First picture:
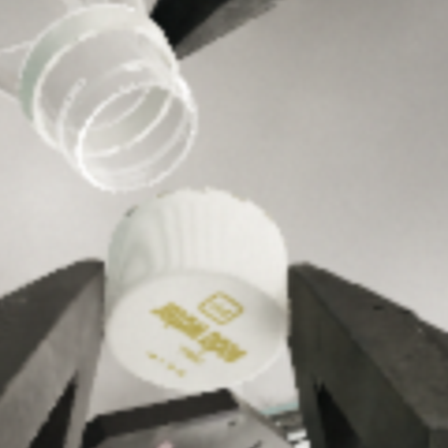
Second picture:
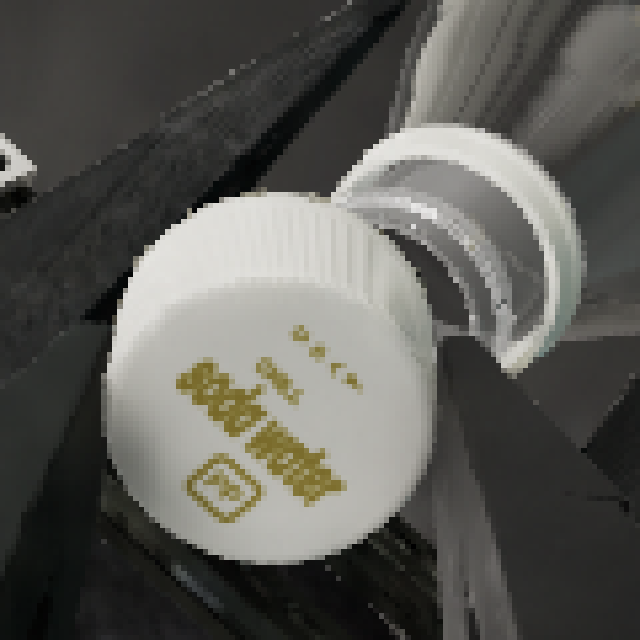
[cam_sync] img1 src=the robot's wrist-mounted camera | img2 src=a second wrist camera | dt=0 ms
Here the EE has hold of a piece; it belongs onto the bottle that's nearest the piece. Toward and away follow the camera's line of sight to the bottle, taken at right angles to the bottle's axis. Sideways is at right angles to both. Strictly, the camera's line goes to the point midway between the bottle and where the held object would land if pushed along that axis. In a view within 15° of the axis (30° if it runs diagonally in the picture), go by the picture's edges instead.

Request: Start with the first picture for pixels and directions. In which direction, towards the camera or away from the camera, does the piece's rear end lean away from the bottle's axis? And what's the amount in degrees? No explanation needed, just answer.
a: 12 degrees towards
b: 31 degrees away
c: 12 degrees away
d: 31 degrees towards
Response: a

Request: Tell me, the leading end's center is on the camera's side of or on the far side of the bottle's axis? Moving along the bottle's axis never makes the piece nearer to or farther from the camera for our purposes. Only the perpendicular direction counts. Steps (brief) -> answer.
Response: The first picture: leading end at (196, 255), bottle at (138, 138)
The second picture: leading end at (275, 337), bottle at (378, 320)
Let g be the gap along the axis, d the offset away from the first picture's camera, and s the offset to the right in the first picture
s ≈ -3.2 mm
In the first picture it looks 22.0 mm out along the axis: 0.68 g + 0.73 d + 0.01 s = 22.0
In the second picture it looks 8.7 mm out along the axis: 0.55 g - 0.35 d + 0.76 s = 8.7
Solving: g = 24.8 mm, d = 7.1 mm
=> Far side

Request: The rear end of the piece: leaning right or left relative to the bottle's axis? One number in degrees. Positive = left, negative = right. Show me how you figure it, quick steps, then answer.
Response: Leading end at (196, 255)
10 mm back along its center line: (196, 298)
If it were straight, that would be at (222, 294)
The difference has a component of 23.9 px left
At about 6.1 px/mm, that's 23.9 / 6.1 = 3.9 mm
Its rear end leans asin(3.9 / 10) = 23° that way, so its leading end points right
=> 23
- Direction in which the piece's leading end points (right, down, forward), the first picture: [0.00, -0.68, 0.73]
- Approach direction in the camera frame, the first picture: [-0.43, -0.63, 0.65]
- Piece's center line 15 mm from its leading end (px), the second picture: (270, 410)
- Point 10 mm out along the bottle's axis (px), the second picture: (338, 354)
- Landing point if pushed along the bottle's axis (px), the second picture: (381, 253)
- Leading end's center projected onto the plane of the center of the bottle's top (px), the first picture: (139, 171)

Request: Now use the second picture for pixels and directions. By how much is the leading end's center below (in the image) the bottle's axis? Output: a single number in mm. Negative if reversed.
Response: -5.3

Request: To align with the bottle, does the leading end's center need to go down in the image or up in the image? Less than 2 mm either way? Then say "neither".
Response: Down

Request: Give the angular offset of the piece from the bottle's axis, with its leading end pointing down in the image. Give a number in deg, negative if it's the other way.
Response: -19

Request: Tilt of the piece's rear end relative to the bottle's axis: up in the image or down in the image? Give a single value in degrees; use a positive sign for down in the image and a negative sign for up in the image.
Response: 19
